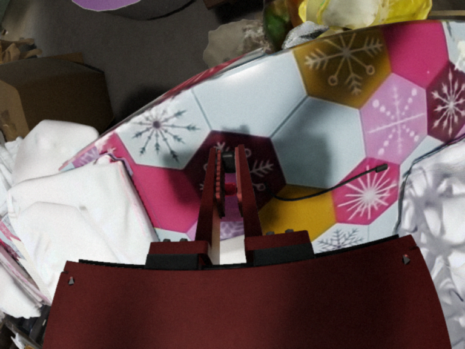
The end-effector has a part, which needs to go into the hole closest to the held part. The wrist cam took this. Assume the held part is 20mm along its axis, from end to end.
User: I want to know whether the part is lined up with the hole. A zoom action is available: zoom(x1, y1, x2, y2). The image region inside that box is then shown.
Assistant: zoom(180, 140, 280, 240)
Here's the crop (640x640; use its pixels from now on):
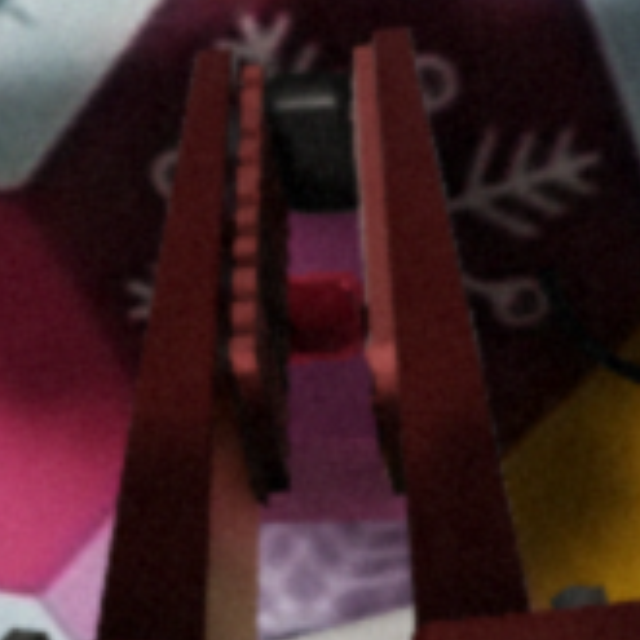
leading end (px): [328, 202]
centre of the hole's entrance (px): [304, 317]
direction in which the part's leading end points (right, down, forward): [0.12, 0.63, 0.77]
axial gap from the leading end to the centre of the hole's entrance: 19.7 mm
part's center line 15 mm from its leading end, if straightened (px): [296, 121]
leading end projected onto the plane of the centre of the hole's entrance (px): [362, 290]
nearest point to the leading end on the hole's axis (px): [263, 231]
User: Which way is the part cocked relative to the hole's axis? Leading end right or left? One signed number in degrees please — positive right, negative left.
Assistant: -7
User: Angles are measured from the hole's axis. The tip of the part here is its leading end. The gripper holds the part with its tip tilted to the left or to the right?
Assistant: The tip is tilted to the left.
